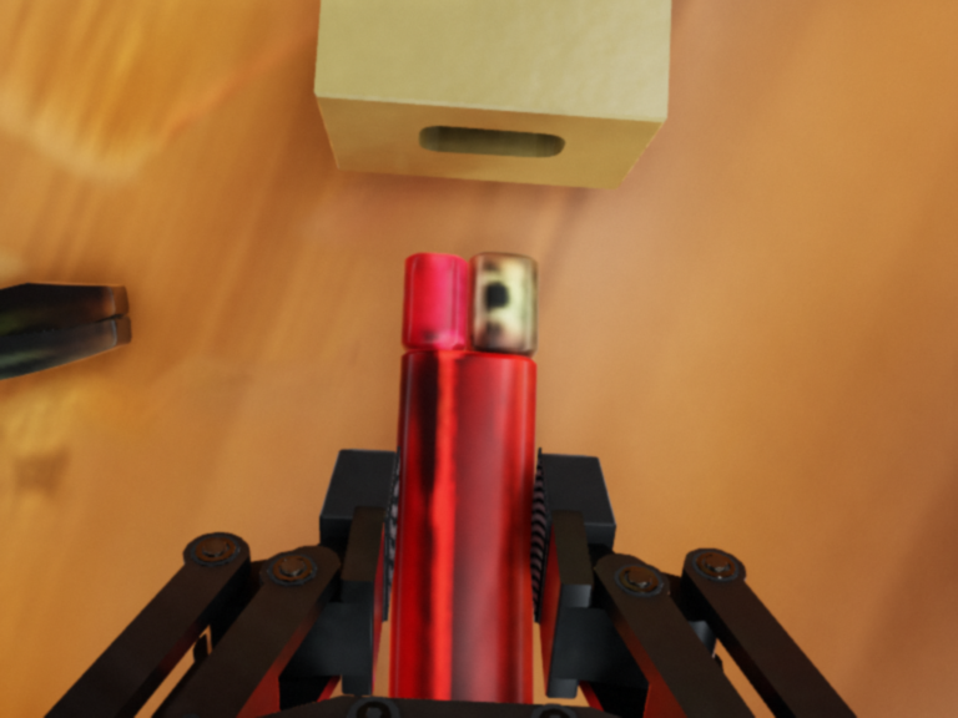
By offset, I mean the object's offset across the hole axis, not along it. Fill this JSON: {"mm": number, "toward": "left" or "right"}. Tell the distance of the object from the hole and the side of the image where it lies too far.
{"mm": 2, "toward": "left"}

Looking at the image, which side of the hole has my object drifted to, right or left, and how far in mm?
Left, 2 mm

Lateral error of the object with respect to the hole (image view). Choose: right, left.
Left

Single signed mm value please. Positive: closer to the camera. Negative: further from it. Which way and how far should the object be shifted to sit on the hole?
2

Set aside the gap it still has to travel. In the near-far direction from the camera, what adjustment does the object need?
Move it nearer the camera.

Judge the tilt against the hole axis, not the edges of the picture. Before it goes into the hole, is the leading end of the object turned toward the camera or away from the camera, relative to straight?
away

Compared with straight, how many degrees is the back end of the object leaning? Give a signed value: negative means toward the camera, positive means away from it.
-4°
